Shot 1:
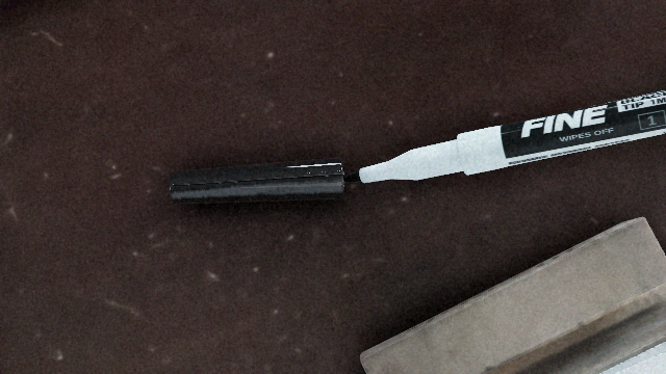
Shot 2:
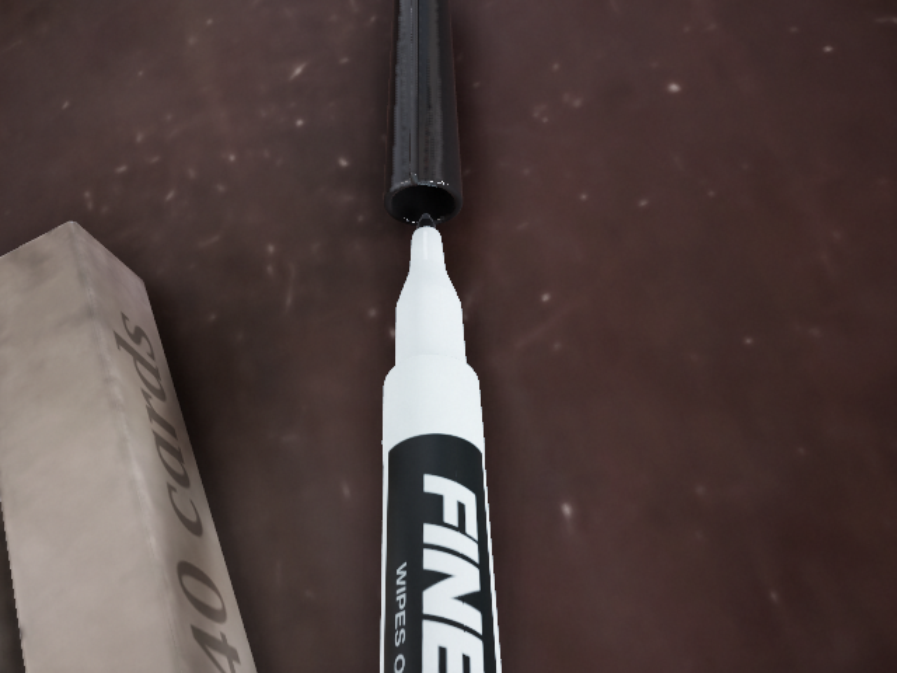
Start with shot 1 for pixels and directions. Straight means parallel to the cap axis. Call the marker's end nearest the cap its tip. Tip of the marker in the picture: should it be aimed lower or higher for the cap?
higher
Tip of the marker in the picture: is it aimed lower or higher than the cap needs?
lower
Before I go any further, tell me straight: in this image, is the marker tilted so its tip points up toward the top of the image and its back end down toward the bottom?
No
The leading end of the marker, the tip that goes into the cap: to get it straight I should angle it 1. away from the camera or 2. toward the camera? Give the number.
2
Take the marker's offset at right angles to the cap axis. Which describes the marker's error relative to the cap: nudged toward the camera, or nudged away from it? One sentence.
It's nudged away from the camera.
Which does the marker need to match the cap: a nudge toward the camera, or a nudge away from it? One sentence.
It needs a nudge toward the camera.
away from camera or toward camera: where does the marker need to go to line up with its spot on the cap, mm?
toward camera, 2.2 mm
